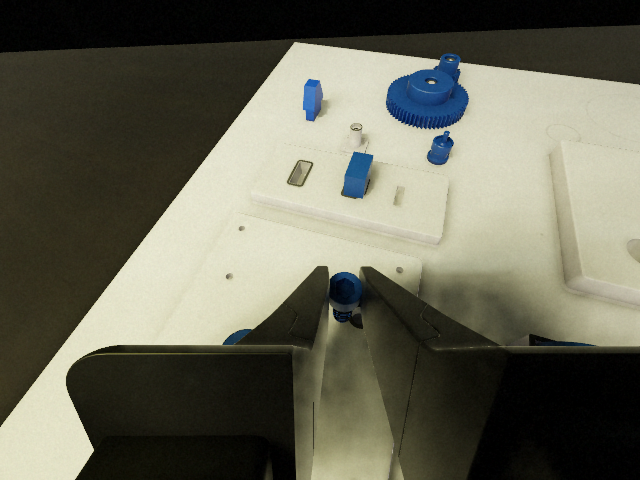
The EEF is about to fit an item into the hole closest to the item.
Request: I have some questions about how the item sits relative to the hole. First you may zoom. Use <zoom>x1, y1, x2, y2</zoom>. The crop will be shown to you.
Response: <zoom>300, 250, 410, 360</zoom>
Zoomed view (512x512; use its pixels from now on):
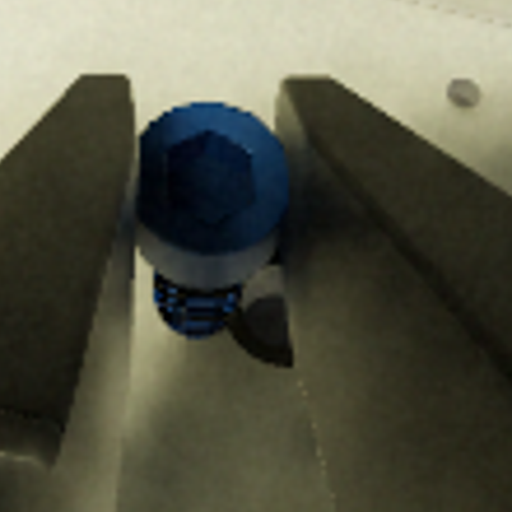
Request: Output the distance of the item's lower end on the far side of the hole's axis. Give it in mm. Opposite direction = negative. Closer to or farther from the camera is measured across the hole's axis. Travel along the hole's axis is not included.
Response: -5
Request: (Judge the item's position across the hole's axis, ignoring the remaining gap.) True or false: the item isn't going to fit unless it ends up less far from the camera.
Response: False
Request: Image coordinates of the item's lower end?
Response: (195, 295)
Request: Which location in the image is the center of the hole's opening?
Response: (284, 304)
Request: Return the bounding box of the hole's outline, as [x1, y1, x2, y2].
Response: [241, 263, 327, 347]
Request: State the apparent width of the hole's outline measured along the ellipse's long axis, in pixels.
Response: 90 px
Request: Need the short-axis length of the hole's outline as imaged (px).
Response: 83 px
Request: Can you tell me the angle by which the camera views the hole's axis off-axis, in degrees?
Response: 19 deg
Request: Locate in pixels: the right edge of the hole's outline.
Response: (328, 313)
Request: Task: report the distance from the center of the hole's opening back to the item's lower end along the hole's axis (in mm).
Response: 12 mm
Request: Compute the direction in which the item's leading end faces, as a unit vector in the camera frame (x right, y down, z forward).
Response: [0.03, 0.53, 0.85]
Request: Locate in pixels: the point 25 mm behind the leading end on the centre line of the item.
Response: (207, 191)
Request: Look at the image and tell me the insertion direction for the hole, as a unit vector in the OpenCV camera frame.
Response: [0.03, 0.54, 0.84]
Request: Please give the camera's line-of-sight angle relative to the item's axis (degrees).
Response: 18 deg
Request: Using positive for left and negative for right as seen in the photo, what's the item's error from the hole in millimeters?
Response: +9 mm
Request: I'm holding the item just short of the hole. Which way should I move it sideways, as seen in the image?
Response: Right.
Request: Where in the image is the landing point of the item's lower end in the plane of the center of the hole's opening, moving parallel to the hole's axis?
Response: (192, 335)
